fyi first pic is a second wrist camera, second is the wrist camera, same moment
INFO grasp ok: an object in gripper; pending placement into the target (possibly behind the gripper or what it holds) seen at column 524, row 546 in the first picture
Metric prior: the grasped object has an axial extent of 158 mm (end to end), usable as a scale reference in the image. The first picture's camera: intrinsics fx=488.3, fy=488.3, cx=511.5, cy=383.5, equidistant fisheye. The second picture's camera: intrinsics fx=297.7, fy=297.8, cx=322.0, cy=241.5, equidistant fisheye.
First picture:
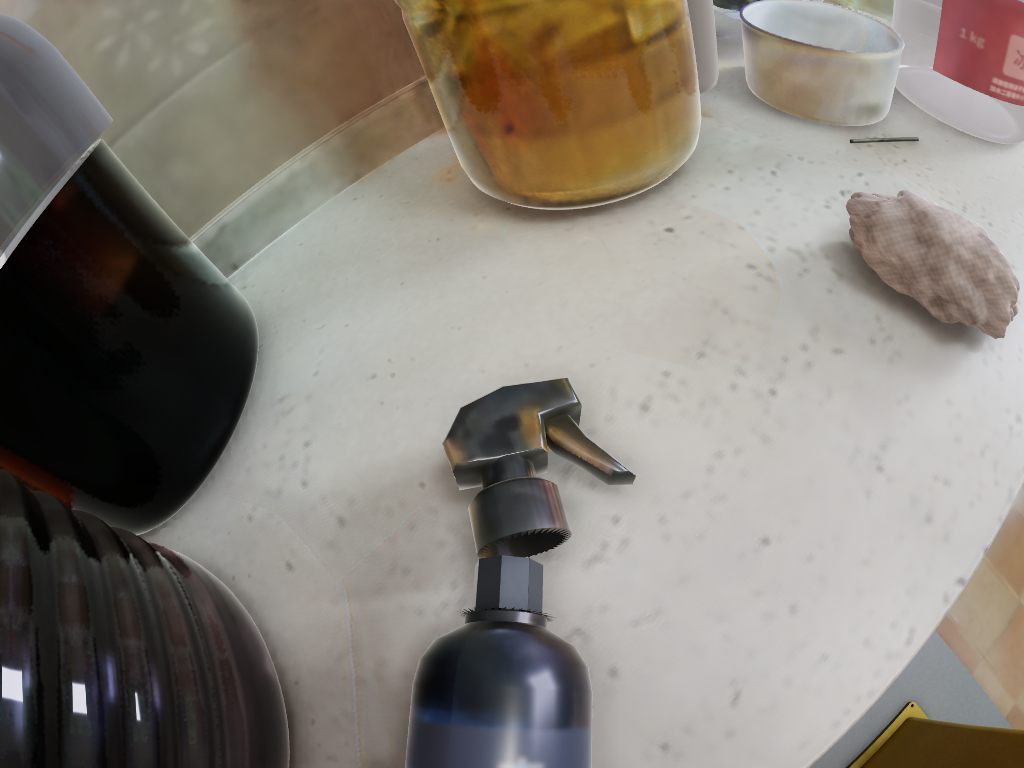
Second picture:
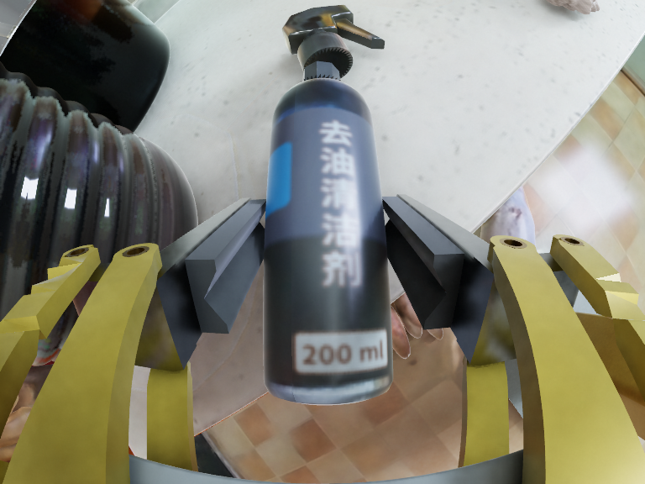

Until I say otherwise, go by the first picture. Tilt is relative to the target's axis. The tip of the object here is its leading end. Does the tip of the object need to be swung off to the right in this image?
No.
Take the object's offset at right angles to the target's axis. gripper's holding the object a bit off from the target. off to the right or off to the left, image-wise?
to the left
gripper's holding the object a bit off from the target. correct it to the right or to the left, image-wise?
to the right
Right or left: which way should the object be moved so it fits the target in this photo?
right
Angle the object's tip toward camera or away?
toward
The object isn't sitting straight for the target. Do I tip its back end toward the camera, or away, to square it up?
Away
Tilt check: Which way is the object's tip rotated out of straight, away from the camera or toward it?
The tip is rotated 4° away from the camera.
